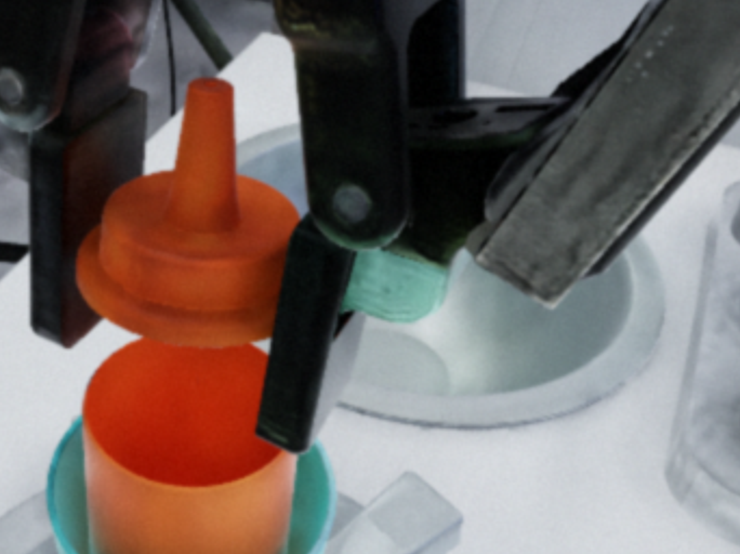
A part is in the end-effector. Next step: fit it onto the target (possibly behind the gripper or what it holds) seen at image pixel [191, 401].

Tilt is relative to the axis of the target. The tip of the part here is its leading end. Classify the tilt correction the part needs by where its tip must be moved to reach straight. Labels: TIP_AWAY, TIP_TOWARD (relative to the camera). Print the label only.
TIP_AWAY
